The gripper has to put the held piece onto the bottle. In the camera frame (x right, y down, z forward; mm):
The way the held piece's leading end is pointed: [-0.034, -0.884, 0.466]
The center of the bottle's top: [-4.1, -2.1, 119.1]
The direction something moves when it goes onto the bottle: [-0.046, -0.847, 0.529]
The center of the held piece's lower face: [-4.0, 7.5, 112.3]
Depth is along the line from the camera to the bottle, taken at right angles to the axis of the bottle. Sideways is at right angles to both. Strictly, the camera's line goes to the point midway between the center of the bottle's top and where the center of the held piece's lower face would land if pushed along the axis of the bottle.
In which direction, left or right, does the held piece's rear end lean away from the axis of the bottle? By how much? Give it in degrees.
1° left
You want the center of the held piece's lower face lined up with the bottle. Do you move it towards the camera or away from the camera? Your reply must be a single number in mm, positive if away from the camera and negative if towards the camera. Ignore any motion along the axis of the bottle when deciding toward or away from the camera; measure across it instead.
0.7
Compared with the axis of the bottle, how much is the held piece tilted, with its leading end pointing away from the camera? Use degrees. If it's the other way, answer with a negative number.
-4
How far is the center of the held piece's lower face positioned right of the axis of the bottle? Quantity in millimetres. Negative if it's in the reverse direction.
-0.5
